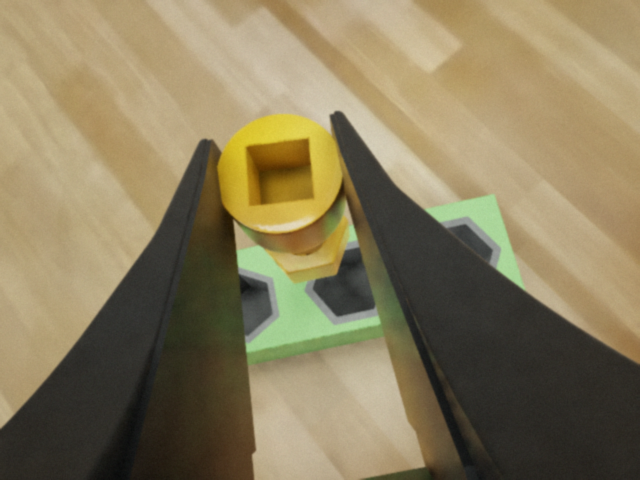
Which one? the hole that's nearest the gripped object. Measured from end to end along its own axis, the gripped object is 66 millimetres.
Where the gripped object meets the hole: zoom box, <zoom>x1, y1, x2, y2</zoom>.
<zoom>200, 80, 450, 330</zoom>
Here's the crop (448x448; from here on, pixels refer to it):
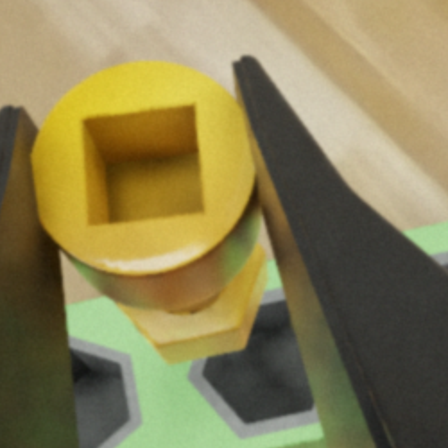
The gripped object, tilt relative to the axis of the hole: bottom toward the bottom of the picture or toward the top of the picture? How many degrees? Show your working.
Bottom at (194, 294)
50 mm back along its center line: (158, 207)
If it were straight, that would be at (154, 193)
The difference has a component of 13.7 px toward the bottom of the picture
At about 6.6 px/mm, that's 13.7 / 6.6 = 2.1 mm
Its tail end leans asin(2.1 / 50) = 2° that way, so its bottom points toward the top of the picture
Final answer: 2 deg up
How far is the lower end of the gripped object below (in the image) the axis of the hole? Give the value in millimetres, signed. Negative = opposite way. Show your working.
Bottom at (194, 294), hole at (266, 360)
Gap along the axis ≈ 44.5 mm
Pushed straight in, it lands at (215, 348)
Its miss has a component of 13.4 px toward the top of the picture
Scale that way ≈ 4.19 px/mm
Offset = 13.4 / 4.19 = 3.2 mm
Final answer: -3.2
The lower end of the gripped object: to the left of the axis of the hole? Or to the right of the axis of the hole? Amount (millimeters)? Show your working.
Bottom at (194, 294), hole at (266, 360)
Gap along the axis ≈ 44.5 mm
Pushed straight in, it lands at (215, 348)
Its miss has a component of 51.0 px left
Scale that way ≈ 4.28 px/mm
Offset = 51.0 / 4.28 = 11.9 mm
Final answer: 11.9 mm left
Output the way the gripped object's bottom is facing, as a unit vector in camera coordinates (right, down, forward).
[0.08, 0.25, 0.96]
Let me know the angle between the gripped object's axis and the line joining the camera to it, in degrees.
15
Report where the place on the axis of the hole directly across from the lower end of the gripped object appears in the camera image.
(257, 308)
